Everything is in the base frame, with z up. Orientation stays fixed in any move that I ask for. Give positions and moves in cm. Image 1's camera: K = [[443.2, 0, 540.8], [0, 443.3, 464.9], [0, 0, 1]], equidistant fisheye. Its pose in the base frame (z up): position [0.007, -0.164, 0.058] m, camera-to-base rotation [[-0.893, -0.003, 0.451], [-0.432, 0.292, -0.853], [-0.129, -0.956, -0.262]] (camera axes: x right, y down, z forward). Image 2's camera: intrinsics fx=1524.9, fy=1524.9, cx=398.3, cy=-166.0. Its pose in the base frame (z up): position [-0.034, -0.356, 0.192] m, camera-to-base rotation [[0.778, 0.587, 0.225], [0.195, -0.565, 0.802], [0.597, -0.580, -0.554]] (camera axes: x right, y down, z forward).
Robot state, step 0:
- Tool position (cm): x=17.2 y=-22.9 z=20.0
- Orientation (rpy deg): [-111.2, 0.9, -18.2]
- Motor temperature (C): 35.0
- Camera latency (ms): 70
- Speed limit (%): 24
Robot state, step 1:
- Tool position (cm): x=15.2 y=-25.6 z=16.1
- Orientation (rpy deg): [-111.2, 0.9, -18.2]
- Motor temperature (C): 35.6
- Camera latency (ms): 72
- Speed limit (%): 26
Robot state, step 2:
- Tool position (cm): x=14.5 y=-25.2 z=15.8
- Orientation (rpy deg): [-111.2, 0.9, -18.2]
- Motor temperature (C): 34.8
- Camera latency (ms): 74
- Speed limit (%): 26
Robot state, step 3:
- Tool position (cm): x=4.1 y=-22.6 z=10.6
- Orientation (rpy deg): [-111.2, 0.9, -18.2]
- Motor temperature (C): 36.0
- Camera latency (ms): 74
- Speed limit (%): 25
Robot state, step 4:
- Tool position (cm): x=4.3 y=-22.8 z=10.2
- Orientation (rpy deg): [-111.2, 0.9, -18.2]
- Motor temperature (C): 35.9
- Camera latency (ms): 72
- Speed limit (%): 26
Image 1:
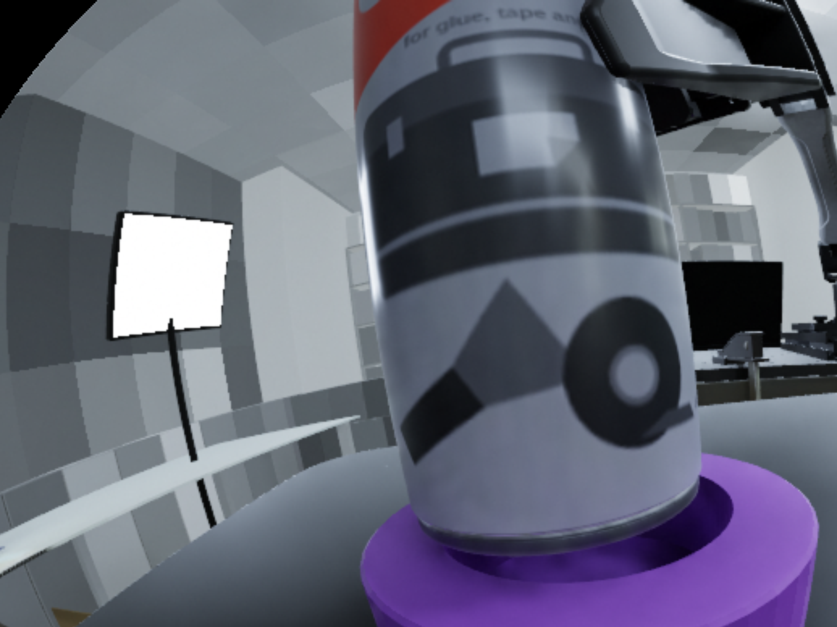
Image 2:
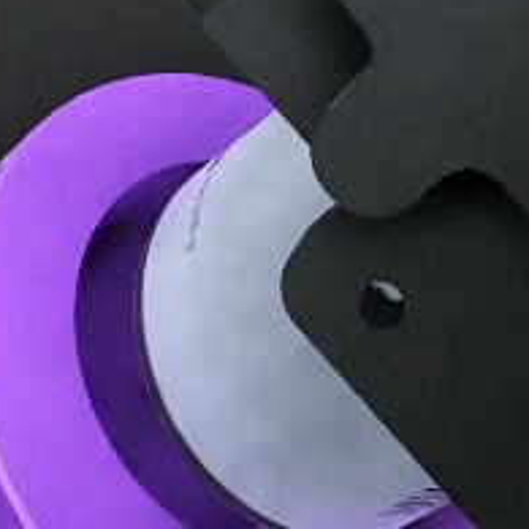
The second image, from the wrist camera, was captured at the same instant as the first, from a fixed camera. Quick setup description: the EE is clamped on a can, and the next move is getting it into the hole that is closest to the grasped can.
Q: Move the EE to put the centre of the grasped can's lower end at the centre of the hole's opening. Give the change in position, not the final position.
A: x=-0.5 y=-0.1 z=-0.3
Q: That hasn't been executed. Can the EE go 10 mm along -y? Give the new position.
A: x=4.3 y=-23.8 z=10.2
